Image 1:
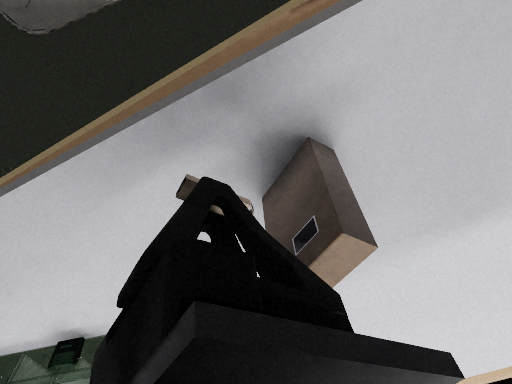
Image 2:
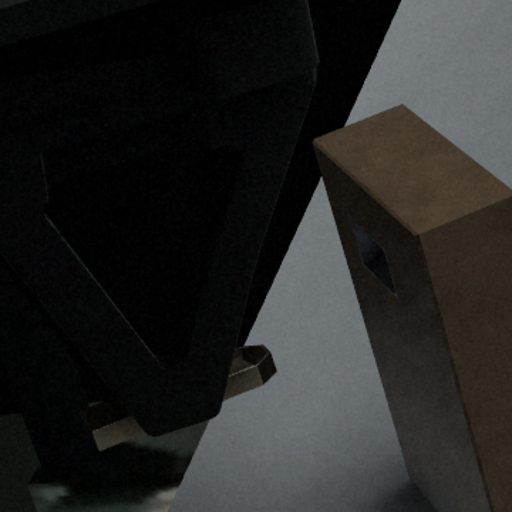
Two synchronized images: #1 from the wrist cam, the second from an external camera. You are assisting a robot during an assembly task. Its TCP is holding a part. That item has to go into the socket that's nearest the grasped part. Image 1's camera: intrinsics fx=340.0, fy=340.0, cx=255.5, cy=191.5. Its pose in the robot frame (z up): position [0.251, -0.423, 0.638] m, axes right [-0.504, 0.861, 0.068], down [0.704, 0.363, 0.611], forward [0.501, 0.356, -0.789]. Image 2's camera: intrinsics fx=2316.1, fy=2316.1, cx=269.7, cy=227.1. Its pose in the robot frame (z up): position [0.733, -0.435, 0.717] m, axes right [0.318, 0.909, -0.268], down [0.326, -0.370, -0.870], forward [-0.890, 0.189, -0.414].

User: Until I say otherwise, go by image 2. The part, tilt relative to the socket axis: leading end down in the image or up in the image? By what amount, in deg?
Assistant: 1° down
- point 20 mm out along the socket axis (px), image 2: (280, 295)
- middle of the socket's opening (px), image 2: (373, 257)
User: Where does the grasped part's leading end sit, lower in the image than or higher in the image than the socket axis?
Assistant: lower
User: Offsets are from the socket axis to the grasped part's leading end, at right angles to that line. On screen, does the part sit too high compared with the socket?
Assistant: No
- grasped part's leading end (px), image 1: (251, 213)
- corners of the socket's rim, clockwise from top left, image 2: (350, 218), (383, 249), (396, 296), (363, 263)
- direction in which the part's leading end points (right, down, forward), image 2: [0.92, -0.36, 0.18]
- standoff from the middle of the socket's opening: 26.7 mm
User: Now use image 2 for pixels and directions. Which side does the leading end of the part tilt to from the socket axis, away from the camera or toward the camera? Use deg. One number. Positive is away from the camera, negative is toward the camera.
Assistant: -1
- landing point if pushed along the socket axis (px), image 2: (395, 305)
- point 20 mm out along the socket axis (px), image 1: (270, 222)
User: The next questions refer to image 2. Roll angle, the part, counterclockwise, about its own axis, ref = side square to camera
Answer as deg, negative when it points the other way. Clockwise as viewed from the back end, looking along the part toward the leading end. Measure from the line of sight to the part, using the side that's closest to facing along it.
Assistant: -23
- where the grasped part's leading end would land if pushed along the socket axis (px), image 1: (295, 231)
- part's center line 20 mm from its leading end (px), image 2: (174, 396)
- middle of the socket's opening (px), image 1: (304, 235)
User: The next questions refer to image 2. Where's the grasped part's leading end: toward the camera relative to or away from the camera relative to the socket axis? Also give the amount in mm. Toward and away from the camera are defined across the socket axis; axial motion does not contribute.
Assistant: 1.3 mm toward
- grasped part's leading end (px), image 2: (270, 358)
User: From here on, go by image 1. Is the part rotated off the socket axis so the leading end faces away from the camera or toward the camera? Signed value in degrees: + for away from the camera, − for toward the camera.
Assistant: 1
